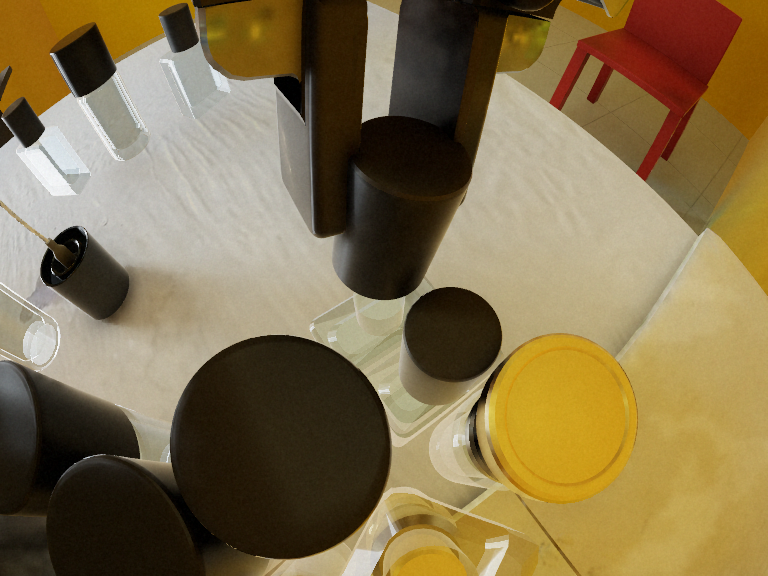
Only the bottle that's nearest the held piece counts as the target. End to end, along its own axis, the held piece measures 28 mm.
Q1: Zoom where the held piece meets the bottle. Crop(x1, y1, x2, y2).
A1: crop(250, 110, 520, 380)
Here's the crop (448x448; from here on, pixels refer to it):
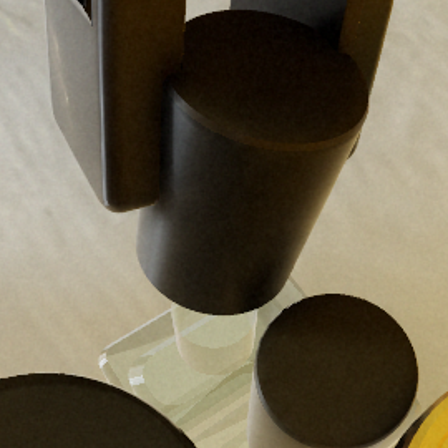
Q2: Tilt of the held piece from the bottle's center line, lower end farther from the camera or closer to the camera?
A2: Closer
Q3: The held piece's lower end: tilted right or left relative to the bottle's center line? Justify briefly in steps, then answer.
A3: Lower end at (215, 245)
20 mm back along its center line: (250, 126)
If it were straight, that would be at (212, 135)
The difference has a component of 38.8 px right
At about 10.55 px/mm, that's 38.8 / 10.55 = 3.7 mm
Its top leans asin(3.7 / 20) = 11° that way, so its lower end points left
=> Left
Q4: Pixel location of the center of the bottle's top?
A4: (214, 307)
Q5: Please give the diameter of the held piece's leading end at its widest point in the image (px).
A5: 159
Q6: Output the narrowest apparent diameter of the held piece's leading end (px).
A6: 127
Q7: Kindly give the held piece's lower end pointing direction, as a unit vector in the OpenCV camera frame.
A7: [-0.18, 0.51, 0.84]
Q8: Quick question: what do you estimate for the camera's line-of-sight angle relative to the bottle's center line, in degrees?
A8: 26
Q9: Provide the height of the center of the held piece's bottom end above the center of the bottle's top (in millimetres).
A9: 17.1
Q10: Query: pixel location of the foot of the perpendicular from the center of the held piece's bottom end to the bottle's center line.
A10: (212, 246)
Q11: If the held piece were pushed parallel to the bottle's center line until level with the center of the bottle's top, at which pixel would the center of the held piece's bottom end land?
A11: (216, 307)
